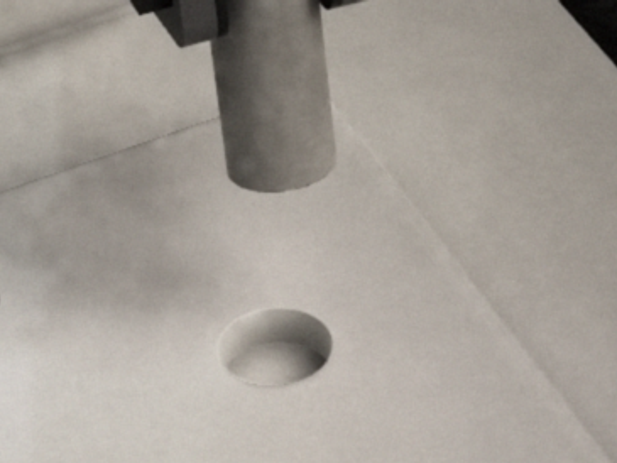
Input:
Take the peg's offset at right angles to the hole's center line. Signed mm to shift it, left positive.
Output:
3.0 mm
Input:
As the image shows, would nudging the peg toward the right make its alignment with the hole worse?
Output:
Yes
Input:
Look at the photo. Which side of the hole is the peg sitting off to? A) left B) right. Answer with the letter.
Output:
B
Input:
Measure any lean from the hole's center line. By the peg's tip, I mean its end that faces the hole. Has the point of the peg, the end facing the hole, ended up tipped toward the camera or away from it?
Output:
Toward the camera
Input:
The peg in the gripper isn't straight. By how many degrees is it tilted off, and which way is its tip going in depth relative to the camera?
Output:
12.8°, tip toward the camera
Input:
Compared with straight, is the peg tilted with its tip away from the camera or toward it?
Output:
It's tilted with its tip toward the camera.
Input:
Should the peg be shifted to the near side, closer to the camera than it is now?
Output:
Yes
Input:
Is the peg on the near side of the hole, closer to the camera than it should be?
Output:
No
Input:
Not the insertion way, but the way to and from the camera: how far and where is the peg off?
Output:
5.1 mm too far from the camera
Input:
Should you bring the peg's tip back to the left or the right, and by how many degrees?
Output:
The left, 2.8°
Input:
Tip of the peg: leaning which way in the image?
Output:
Right
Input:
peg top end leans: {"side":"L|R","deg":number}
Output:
{"side":"L","deg":2.8}
